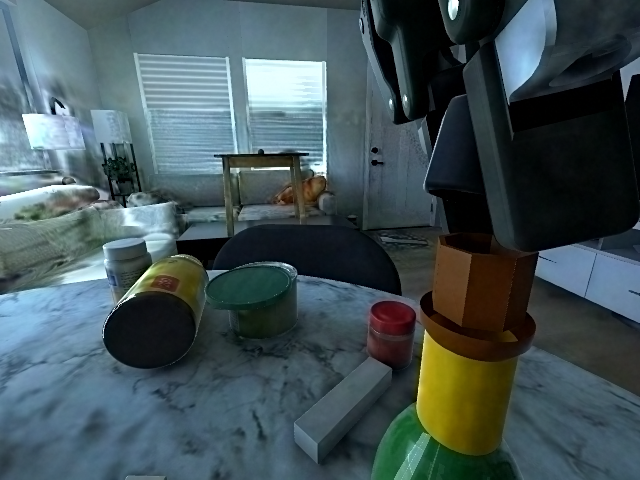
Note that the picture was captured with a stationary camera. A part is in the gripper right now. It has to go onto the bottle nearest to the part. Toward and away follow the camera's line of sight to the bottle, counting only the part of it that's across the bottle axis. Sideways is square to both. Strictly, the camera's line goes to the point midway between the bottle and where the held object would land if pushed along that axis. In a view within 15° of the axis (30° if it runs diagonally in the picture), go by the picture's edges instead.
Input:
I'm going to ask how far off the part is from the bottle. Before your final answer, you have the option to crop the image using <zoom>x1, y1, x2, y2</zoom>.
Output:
<zoom>340, 100, 550, 310</zoom>
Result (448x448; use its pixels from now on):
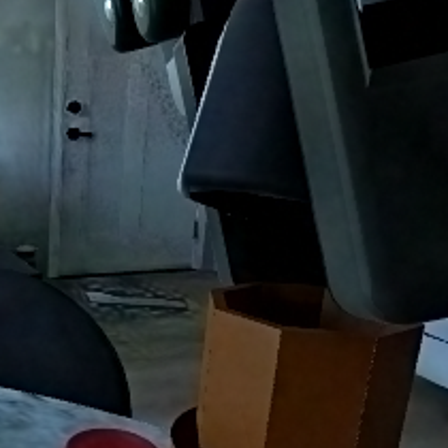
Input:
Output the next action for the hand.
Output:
Swing the part's top 8.2° left and 16.1° toward the camera, pivoting on its leading end. Shift the part 3.1 mm right. Then slide it straight on.
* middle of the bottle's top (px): [307, 305]
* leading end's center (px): [289, 216]
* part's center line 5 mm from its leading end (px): [303, 172]
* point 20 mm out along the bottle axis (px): [335, 127]
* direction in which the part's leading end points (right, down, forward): [-0.25, 0.96, 0.11]
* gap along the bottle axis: 10.3 mm
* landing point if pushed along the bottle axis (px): [277, 302]
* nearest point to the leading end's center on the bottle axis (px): [321, 217]
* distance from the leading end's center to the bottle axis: 3.1 mm
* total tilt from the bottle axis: 18.0°
